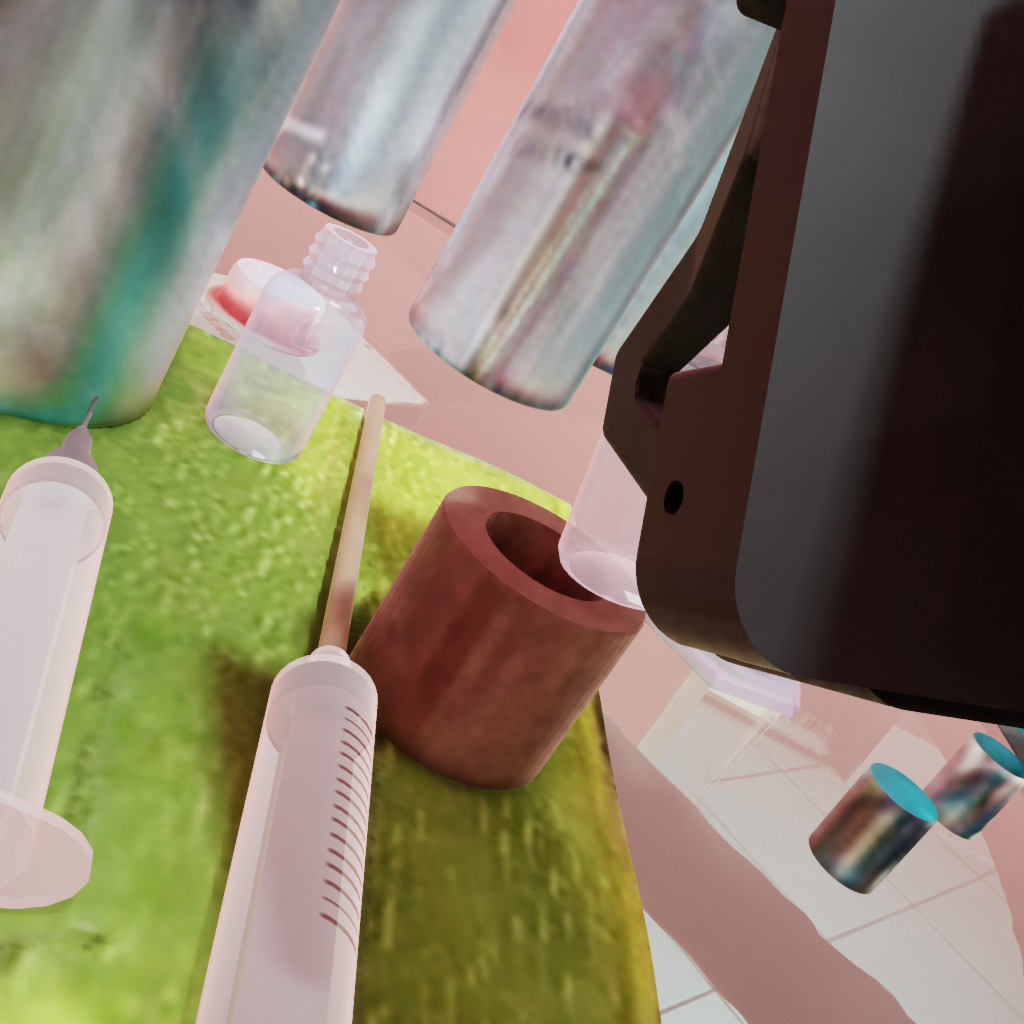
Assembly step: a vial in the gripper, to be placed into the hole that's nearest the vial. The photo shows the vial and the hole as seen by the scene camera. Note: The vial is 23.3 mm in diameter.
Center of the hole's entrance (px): (547, 555)
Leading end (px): (618, 578)
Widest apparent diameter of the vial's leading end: 133 px
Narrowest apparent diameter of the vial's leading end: 53 px
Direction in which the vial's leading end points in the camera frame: [-0.32, 0.87, 0.38]
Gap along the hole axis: 0.4 cm
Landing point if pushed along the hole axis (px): (607, 594)
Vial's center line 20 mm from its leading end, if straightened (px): (682, 484)

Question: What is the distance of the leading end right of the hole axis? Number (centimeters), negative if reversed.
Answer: 1.2

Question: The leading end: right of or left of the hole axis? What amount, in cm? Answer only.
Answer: 1.2 cm right

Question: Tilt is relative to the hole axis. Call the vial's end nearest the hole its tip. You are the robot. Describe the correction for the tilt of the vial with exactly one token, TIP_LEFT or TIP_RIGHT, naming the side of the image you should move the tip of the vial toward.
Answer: TIP_LEFT

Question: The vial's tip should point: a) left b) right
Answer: a
